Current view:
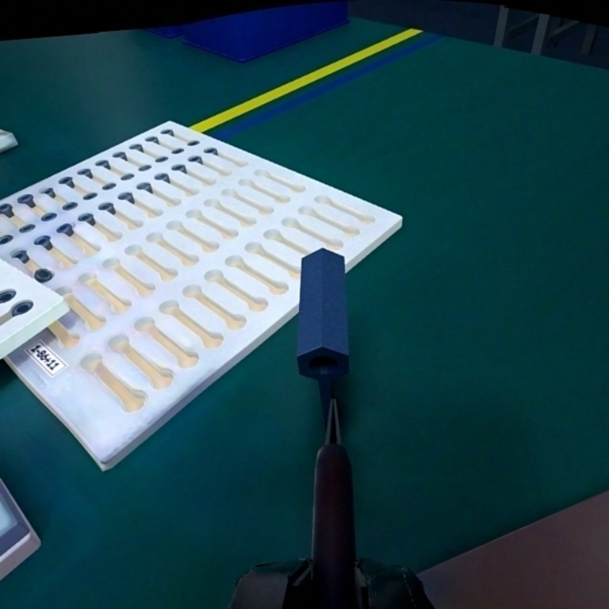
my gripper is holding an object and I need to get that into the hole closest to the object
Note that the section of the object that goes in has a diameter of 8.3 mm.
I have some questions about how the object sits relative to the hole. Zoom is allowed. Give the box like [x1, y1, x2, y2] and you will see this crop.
[230, 290, 430, 490]
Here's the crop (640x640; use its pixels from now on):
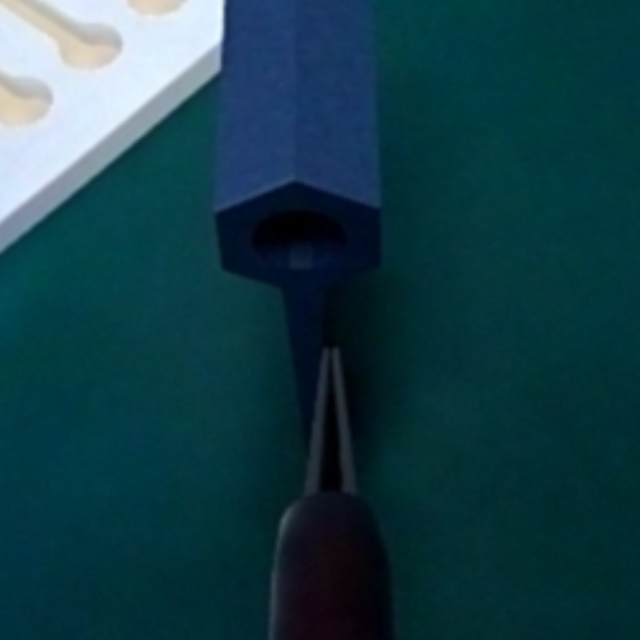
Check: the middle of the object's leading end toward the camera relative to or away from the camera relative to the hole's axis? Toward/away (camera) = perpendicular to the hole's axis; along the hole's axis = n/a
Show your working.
Leading end at [331, 351], hole at [299, 240]
Gap along the axis ≈ 13.2 mm
Pushed straight in, it lands at [329, 236]
Its miss has a component of 3.9 px toward the camera
Scale that way ≈ 6.37 px/mm
Offset = 3.9 / 6.37 = 0.6 mm
=> toward
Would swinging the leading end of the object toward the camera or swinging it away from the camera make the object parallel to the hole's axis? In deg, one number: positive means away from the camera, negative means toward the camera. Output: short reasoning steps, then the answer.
If it were straight, the object would be seen about 56° from end-on
It's seen about 36° from end-on
Its tail end leans 56 - 36 = 20° toward the camera, so its leading end points away from the camera
=> -20
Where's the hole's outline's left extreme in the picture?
[251, 240]
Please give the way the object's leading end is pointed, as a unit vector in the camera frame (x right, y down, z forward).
[0.05, -0.43, 0.90]
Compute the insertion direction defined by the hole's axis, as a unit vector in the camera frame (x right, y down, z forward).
[0.03, -0.71, 0.71]
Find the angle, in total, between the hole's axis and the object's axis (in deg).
20°
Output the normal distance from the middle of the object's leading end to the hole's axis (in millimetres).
3.0 mm
